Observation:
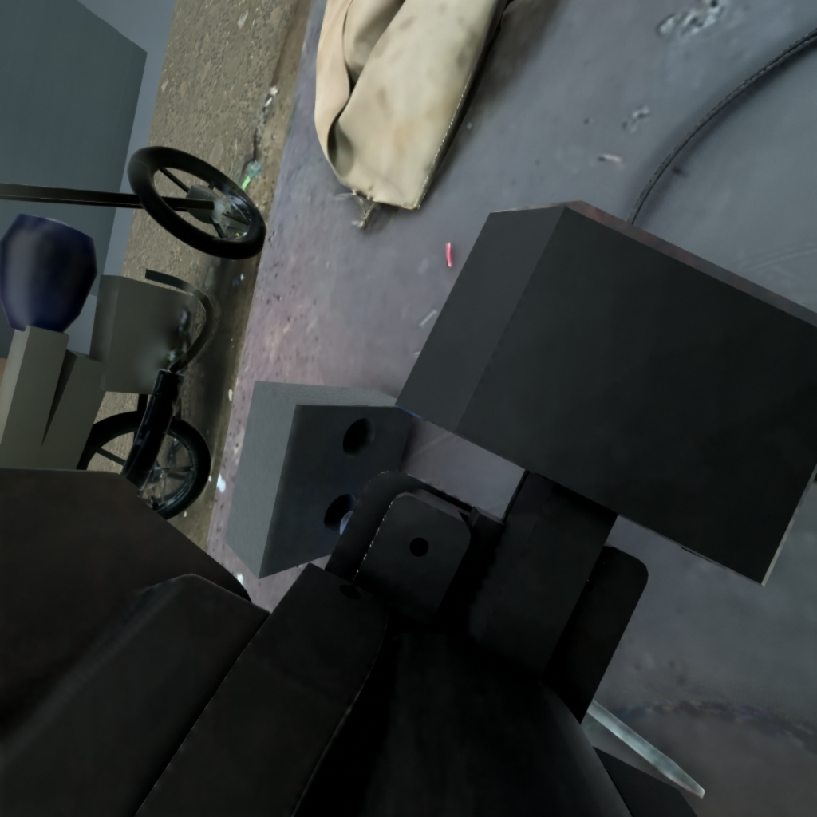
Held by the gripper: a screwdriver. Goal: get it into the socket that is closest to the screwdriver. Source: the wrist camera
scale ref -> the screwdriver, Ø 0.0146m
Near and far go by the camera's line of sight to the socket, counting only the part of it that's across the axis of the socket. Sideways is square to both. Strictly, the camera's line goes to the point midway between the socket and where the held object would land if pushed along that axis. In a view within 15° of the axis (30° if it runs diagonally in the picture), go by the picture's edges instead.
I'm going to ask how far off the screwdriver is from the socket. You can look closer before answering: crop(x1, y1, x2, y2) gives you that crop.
crop(270, 460, 370, 560)
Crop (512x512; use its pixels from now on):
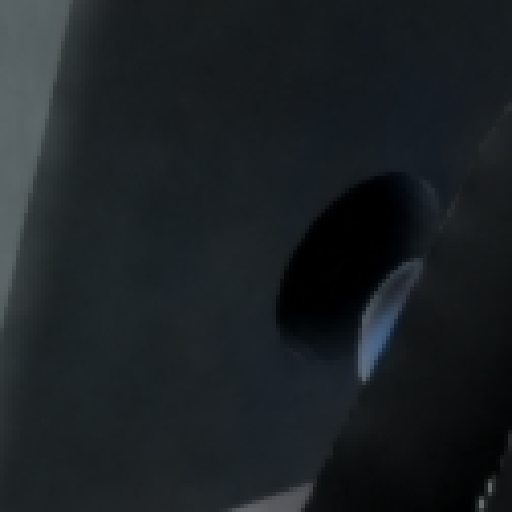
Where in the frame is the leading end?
(395, 301)
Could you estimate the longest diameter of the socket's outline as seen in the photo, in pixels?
219 px
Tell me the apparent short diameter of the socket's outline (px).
127 px
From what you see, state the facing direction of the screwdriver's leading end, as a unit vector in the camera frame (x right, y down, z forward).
[-0.75, -0.39, 0.53]
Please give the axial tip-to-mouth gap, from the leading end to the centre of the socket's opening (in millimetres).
5 mm
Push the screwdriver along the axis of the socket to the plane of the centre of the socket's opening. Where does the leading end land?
(357, 272)
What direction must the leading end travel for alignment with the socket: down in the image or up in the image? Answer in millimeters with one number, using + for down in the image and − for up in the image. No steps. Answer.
-1
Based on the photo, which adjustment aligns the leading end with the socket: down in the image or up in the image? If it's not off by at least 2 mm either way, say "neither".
neither
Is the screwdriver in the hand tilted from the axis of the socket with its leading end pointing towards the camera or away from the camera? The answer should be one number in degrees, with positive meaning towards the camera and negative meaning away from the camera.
5
